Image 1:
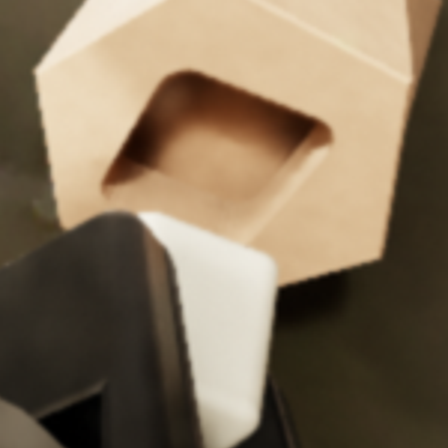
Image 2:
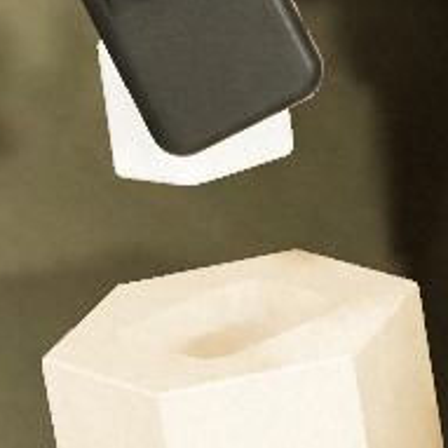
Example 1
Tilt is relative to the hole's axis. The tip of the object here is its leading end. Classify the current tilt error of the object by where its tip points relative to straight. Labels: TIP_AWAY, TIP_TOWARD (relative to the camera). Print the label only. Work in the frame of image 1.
TIP_TOWARD
